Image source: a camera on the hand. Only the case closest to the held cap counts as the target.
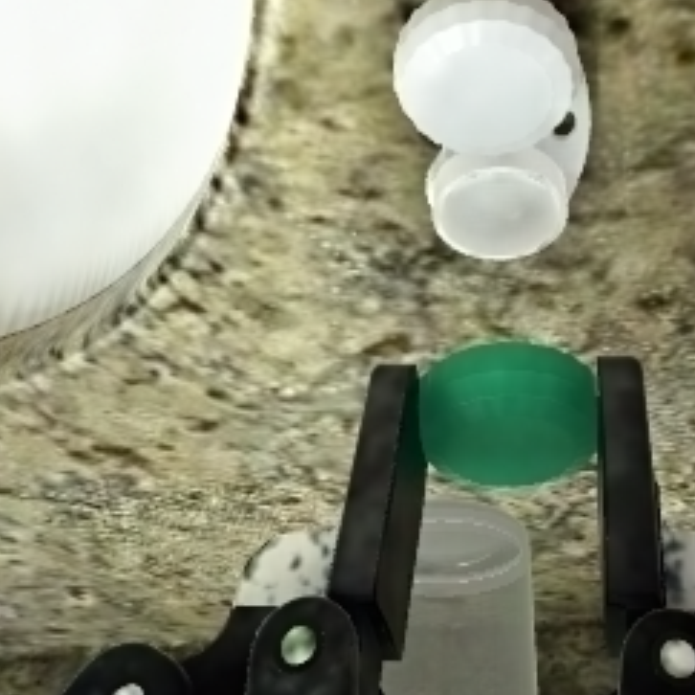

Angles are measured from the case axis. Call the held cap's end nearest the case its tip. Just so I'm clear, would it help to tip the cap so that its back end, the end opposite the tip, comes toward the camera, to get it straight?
No
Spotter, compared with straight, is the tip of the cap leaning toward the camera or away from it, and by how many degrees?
Away from the camera, 3°
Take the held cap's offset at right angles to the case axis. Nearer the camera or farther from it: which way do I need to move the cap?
Nearer the camera.
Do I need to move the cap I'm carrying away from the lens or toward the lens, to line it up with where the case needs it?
I need to move it toward the lens.
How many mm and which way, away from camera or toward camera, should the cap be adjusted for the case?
5 mm toward the camera.
